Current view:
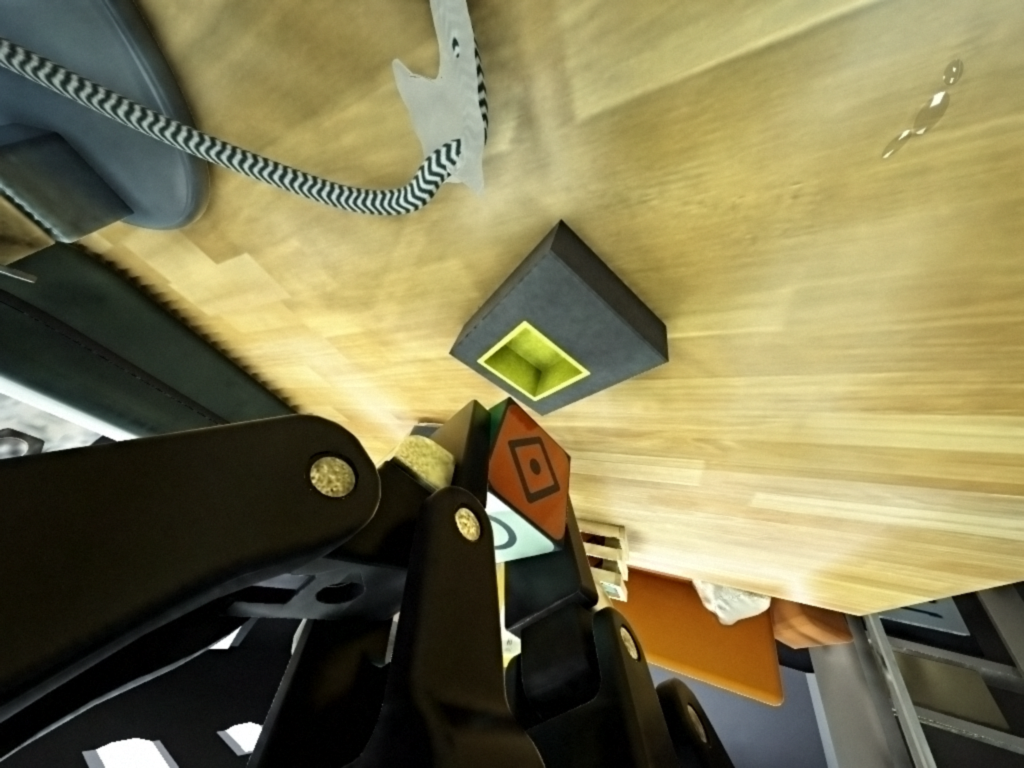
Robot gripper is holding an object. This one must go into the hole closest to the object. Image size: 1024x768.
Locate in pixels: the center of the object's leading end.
(507, 444)
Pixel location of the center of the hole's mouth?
(530, 367)
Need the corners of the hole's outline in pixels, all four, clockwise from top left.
(483, 361), (525, 327), (583, 372), (534, 397)
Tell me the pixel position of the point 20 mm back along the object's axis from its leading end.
(491, 498)
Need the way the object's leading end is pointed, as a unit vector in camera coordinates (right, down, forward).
[0.21, -0.58, 0.79]
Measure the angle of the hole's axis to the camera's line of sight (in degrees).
50°
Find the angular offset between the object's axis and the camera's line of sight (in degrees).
49°
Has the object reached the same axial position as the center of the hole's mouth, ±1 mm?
No
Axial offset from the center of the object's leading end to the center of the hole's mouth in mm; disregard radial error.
43.2 mm
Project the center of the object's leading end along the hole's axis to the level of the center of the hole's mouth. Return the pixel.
(535, 351)
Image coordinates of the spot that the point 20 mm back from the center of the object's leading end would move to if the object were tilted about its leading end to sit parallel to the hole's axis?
(489, 506)
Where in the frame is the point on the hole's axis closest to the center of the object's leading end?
(503, 456)
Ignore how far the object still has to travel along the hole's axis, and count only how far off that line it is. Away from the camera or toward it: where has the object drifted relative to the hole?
Toward it
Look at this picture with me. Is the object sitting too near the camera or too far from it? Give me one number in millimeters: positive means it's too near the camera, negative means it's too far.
+10.4 mm
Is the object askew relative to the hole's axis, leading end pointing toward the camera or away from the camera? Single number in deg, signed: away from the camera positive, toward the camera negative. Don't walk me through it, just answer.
16
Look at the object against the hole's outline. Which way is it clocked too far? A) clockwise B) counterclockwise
A
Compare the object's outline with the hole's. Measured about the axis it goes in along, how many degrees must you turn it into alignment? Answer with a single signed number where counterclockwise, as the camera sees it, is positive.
+6 degrees
